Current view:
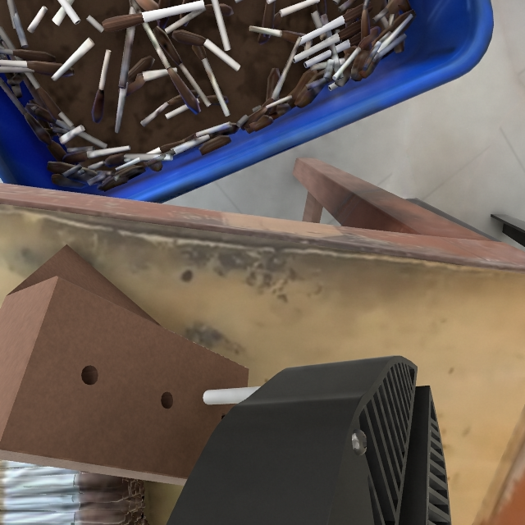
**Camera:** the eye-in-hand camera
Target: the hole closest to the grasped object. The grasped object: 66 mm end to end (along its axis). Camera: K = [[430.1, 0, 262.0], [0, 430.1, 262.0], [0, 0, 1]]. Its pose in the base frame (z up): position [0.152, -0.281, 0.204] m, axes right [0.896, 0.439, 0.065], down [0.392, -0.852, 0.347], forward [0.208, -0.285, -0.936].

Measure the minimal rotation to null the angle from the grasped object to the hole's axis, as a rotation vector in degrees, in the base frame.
[-2, 2, 0]
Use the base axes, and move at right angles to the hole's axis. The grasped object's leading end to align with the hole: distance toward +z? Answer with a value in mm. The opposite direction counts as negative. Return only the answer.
-2.2
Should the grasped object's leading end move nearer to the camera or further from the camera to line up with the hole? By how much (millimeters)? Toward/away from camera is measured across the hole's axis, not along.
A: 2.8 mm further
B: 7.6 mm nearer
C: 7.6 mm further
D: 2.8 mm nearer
A
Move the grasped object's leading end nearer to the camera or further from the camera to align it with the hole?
further
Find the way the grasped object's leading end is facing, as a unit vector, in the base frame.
[-0.52, -0.70, -0.50]
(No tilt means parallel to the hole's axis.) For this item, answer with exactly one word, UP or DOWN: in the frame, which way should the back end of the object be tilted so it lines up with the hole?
UP
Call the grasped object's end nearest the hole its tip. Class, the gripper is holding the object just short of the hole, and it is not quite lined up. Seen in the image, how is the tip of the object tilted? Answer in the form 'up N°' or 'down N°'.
up 2°
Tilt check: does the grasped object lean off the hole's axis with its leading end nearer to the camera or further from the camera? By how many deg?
further, 2°
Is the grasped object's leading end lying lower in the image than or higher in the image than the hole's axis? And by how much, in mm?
lower, 0.5 mm
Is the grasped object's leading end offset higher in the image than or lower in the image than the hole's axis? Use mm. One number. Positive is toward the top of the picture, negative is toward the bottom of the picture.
-0.5
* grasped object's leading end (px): [207, 397]
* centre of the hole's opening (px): [167, 400]
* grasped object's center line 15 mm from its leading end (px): [241, 395]
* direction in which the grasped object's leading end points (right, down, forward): [-0.80, 0.22, 0.56]
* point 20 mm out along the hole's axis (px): [207, 395]
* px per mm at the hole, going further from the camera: 2.0
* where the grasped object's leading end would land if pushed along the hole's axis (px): [161, 402]
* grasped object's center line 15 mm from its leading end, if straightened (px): [242, 393]
